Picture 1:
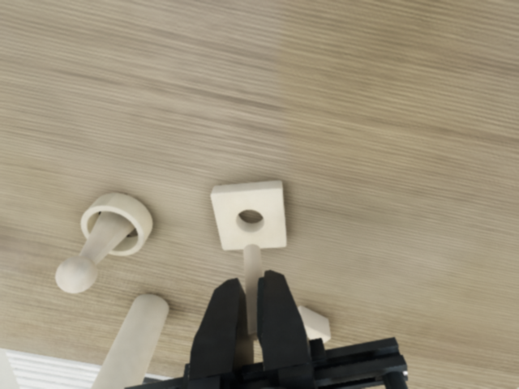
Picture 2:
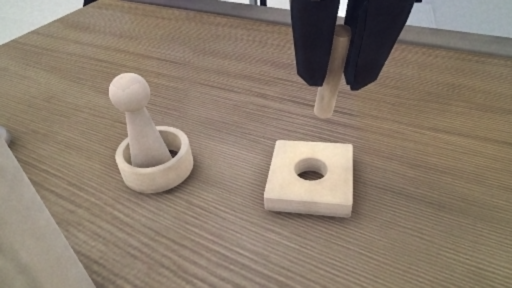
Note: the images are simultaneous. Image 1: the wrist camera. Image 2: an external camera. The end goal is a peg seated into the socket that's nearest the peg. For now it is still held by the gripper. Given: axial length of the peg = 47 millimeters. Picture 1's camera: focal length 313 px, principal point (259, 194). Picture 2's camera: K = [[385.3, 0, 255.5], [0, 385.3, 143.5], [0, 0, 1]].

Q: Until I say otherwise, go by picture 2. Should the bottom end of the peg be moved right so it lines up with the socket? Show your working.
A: Leading end at (323, 112), socket at (310, 168)
Gap along the axis ≈ 32.2 mm
Pushed straight in, it lands at (320, 161)
Its miss has a component of 9.1 px right
Scale that way ≈ 1.9 px/mm
Offset = 9.1 / 1.9 = 4.8 mm
Answer: No
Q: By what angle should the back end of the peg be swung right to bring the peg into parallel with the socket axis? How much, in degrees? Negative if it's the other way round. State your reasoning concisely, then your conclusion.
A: Leading end at (323, 112)
30 mm back along its center line: (334, 63)
If it were straight, that would be at (326, 55)
The difference has a component of 8.2 px right
At about 2.37 px/mm, that's 8.2 / 2.37 = 3.5 mm
Its back end leans asin(3.5 / 30) = 7° that way, so its leading end points left
Answer: -7
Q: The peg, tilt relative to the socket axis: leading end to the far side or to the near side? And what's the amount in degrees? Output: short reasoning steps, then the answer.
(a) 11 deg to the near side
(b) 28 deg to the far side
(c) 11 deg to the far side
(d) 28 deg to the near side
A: Leading end at (323, 112)
30 mm back along its center line: (334, 63)
If it were straight, that would be at (326, 55)
The difference has a component of 6.3 px to the near side
At about 1.11 px/mm, that's 6.3 / 1.11 = 5.7 mm
Its back end leans asin(5.7 / 30) = 11° that way, so its leading end points to the far side
Answer: c
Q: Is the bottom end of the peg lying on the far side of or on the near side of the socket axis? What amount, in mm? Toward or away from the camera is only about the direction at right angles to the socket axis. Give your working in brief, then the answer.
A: Picture 2: leading end at (323, 112), socket at (310, 168)
Picture 1: leading end at (251, 248), socket at (250, 221)
Let g be the gap along the axis, d the offset away from picture 2's camera, and s the offset to the right in picture 2
s ≈ 4.8 mm
In picture 2 it looks 27.1 mm out along the axis: 0.73 g + 0.69 d - 0.01 s = 27.1
In picture 1 it looks 14.0 mm out along the axis: 0.6 g - 0.77 d - 0.23 s = 14.0
Solving: g = 32.1 mm, d = 5.4 mm
Answer: 5.4 mm to the far side
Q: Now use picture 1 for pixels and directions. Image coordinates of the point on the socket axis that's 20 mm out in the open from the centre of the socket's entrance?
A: (246, 242)
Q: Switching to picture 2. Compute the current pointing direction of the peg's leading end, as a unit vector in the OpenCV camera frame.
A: [-0.02, 0.62, 0.78]
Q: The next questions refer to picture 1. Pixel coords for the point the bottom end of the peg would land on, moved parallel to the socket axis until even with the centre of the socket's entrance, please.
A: (256, 213)
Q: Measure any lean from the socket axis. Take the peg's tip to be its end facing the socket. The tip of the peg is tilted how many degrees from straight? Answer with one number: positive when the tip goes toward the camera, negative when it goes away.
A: +9°
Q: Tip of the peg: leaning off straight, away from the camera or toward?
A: Toward
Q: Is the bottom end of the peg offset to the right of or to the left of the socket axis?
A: Right
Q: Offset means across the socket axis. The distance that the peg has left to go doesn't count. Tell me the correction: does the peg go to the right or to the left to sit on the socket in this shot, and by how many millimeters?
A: To the left, 3.1 millimeters
